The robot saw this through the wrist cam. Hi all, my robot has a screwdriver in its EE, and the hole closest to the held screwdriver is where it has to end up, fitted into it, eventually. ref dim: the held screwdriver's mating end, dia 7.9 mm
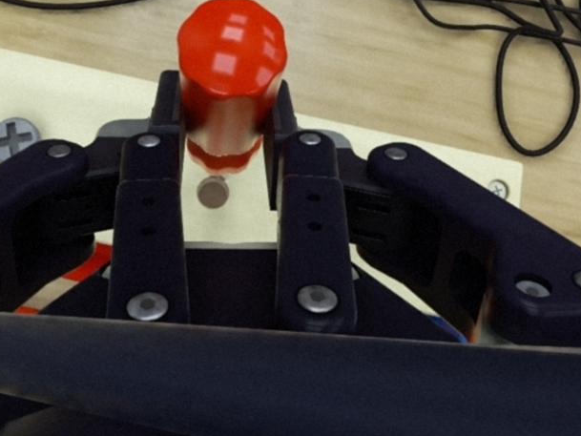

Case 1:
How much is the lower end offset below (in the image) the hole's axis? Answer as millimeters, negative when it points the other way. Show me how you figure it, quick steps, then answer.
Lower end at (219, 174), hole at (212, 192)
Gap along the axis ≈ 2.2 mm
Pushed straight in, it lands at (219, 175)
Its miss has a component of 17.4 px toward the top of the picture
Scale that way ≈ 2.44 px/mm
Offset = 17.4 / 2.44 = 7.1 mm
Final answer: -7.1
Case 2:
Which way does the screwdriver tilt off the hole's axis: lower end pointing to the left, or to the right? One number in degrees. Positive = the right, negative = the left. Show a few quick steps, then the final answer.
Lower end at (219, 174)
50 mm back along its center line: (222, 141)
If it were straight, that would be at (222, 143)
The difference has a component of 0.1 px to the left
At about 3.01 px/mm, that's 0.1 / 3.01 = 0.0 mm
Its upper end leans asin(0.0 / 50) = 0° that way
Final answer: 0
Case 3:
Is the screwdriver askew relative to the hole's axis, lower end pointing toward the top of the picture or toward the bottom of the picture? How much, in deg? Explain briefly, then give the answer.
Lower end at (219, 174)
50 mm back along its center line: (222, 141)
If it were straight, that would be at (222, 143)
The difference has a component of 2.7 px toward the top of the picture
At about 2.92 px/mm, that's 2.7 / 2.92 = 0.9 mm
Its upper end leans asin(0.9 / 50) = 1° that way, so its lower end points toward the bottom of the picture
Final answer: 1° down
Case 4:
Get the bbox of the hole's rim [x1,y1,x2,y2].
[197, 177, 227, 207]
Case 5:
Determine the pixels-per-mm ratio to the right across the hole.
2.5
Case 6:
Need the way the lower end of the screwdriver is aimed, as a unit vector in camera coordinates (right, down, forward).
[-0.07, 0.30, 0.95]
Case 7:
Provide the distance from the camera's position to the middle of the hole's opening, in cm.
27.5 cm
